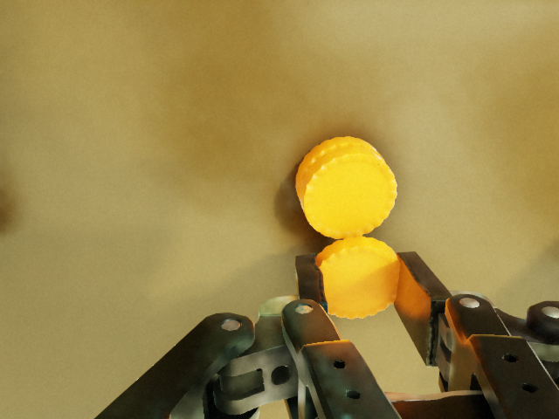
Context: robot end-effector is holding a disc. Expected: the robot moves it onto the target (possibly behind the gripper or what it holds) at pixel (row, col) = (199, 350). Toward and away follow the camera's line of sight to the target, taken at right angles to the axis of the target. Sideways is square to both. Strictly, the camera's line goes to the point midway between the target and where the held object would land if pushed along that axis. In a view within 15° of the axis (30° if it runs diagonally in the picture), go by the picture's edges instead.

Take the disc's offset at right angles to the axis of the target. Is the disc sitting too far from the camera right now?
Yes
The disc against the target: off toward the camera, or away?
away
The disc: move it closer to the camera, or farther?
Closer
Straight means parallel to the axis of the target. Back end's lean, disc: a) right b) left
b
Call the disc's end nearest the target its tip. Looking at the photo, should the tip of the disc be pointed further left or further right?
It should be pointed further left.
